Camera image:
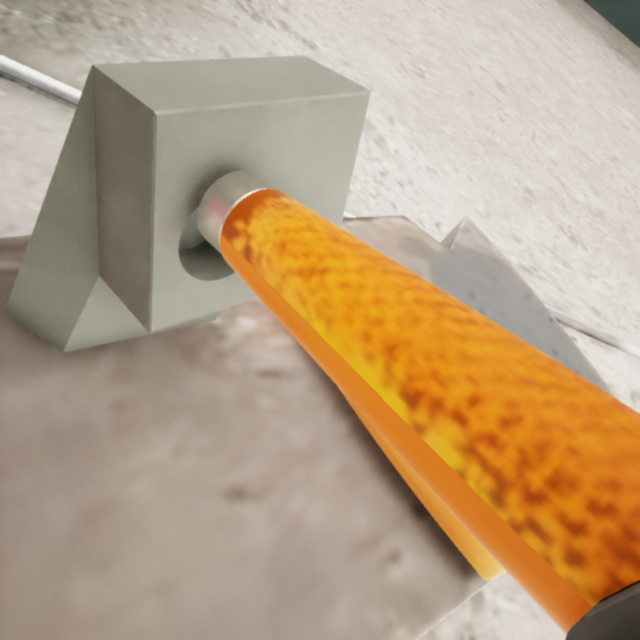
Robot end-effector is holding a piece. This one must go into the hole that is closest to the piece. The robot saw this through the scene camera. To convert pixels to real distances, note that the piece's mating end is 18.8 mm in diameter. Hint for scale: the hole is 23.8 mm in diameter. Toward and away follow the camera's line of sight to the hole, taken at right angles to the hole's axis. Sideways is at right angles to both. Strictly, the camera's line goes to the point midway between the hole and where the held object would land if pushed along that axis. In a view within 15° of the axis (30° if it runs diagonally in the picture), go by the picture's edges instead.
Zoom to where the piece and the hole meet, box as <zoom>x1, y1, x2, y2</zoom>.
<zoom>80, 60, 440, 420</zoom>
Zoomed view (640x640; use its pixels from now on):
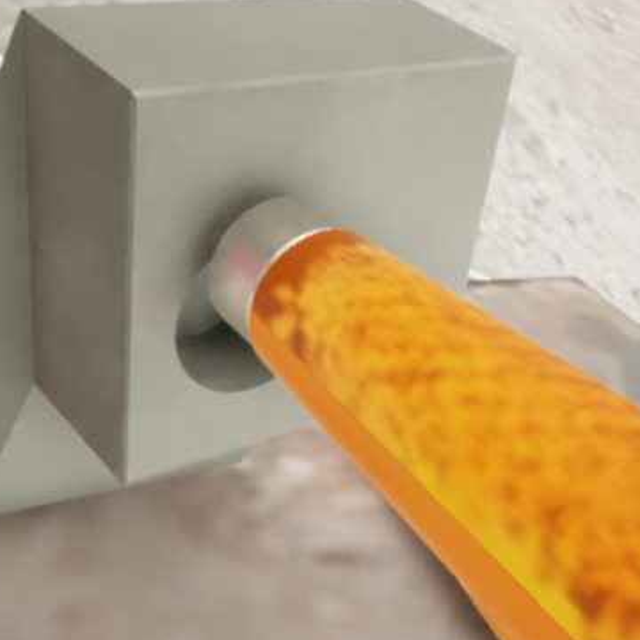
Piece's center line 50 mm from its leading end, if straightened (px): (553, 492)
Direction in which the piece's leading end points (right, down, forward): [-0.61, -0.55, 0.57]
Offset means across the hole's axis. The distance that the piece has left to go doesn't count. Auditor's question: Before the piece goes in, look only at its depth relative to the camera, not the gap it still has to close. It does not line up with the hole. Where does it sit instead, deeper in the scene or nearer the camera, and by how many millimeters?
Nearer the camera, 8.2 mm
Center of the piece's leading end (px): (265, 258)
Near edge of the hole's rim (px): (201, 268)
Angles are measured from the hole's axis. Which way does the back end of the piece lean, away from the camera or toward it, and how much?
Toward the camera, 2.0 degrees.
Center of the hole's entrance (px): (257, 312)
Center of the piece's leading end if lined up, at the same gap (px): (271, 325)
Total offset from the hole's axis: 10.0 mm
